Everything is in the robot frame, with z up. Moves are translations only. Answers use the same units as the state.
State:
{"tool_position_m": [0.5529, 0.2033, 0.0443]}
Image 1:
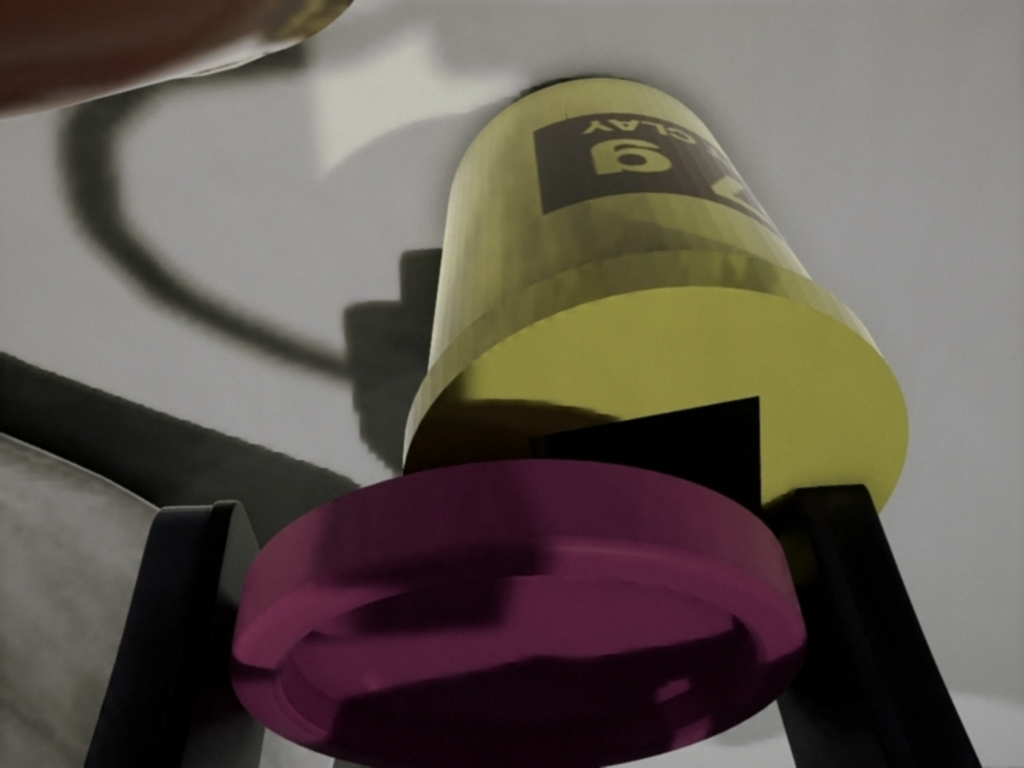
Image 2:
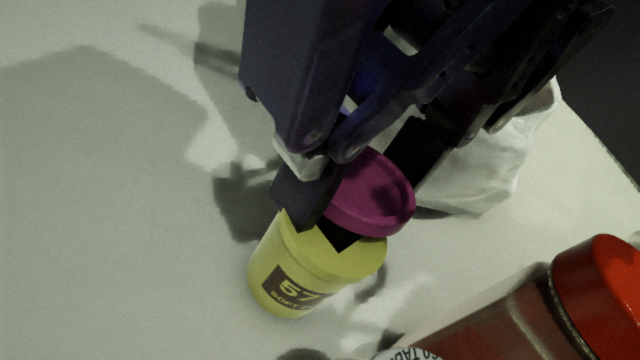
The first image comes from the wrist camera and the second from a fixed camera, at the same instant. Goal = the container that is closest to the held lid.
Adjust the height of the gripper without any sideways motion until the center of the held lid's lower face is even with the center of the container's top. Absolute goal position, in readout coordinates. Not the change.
[0.5529, 0.2033, 0.0393]
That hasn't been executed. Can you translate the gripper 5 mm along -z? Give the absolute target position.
[0.5529, 0.2033, 0.0393]
